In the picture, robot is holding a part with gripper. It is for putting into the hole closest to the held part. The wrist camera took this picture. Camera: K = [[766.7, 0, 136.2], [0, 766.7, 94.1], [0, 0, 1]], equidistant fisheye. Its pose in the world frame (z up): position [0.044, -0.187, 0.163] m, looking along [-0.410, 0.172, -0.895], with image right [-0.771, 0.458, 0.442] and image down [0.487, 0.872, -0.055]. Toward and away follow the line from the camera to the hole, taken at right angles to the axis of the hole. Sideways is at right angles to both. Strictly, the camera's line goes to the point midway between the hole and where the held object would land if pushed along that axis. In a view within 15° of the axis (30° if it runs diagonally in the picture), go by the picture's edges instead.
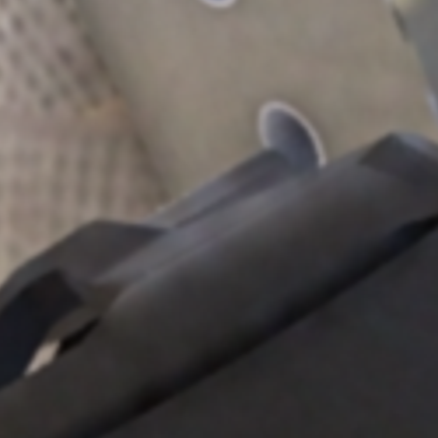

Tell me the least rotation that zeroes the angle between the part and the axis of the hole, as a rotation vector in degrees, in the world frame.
[0, -11, 0]

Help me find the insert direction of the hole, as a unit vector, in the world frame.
[-1.00, 0.04, 0.00]

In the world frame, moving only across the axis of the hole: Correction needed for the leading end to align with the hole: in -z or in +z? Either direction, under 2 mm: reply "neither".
neither

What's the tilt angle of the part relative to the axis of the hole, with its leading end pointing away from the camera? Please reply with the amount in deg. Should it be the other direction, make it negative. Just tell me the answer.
-10

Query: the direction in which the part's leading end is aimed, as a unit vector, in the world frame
[-0.98, 0.04, 0.19]
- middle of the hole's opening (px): [290, 143]
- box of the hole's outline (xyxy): [263, 109, 318, 176]
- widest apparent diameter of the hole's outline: 77 px
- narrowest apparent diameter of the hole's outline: 41 px
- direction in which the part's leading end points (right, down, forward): [0.86, -0.46, 0.24]
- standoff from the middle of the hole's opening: 3.0 mm
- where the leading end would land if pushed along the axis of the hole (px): [302, 159]
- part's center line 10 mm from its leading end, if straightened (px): [238, 204]
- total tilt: 11 degrees
